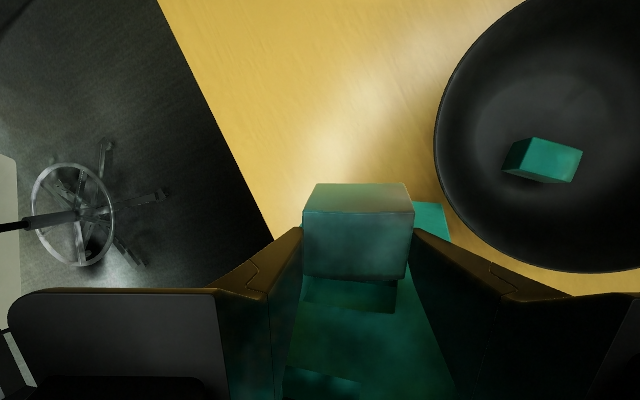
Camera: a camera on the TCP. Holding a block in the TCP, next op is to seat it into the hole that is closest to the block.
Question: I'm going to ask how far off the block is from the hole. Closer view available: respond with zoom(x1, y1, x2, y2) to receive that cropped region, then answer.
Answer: zoom(240, 100, 510, 370)
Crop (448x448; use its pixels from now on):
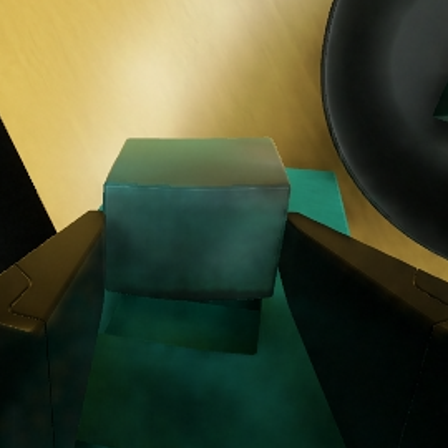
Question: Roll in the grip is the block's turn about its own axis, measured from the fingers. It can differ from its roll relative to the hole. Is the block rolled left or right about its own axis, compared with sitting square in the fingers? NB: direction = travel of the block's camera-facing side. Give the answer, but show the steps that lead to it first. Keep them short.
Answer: Across its leading end, its midline runs from (116, 259) to (265, 267)
Square in the fingers, that would run from (115, 263) to (263, 262)
So it's rolled about 6° left
Answer: left
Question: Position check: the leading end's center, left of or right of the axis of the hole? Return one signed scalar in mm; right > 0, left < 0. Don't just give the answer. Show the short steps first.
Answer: Leading end at (189, 263), hole at (178, 295)
Gap along the axis ≈ 14.5 mm
Pushed straight in, it lands at (188, 307)
Its miss has a component of 10.6 px right
Scale that way ≈ 3.6 px/mm
Offset = 10.6 / 3.6 = 2.9 mm
Answer: 2.9
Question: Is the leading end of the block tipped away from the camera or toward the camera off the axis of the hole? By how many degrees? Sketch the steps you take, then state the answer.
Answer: Leading end at (189, 263)
30 mm back along its center line: (193, 157)
If it were straight, that would be at (191, 157)
The difference has a component of 0.1 px away from the camera
At about 1.58 px/mm, that's 0.1 / 1.58 = 0.1 mm
Its rear end leans asin(0.1 / 30) = 0° that way
Answer: 0 deg
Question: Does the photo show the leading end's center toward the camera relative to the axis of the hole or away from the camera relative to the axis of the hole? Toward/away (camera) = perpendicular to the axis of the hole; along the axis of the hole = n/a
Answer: toward
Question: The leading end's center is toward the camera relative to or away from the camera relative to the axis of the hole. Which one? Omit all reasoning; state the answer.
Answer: toward
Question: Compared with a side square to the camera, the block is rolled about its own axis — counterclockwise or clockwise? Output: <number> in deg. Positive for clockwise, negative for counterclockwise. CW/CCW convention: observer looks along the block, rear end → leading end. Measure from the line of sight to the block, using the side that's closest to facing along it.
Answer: -1
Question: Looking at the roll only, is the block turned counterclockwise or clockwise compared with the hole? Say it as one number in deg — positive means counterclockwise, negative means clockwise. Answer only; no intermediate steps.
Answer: 9
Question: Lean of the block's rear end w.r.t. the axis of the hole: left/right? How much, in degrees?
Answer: right, 1 deg
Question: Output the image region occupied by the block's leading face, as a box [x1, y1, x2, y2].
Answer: [105, 228, 274, 309]
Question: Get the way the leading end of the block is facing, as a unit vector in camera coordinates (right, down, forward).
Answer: [0.01, 0.92, 0.39]
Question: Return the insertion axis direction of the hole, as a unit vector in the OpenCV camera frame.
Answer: [0.03, 0.92, 0.39]
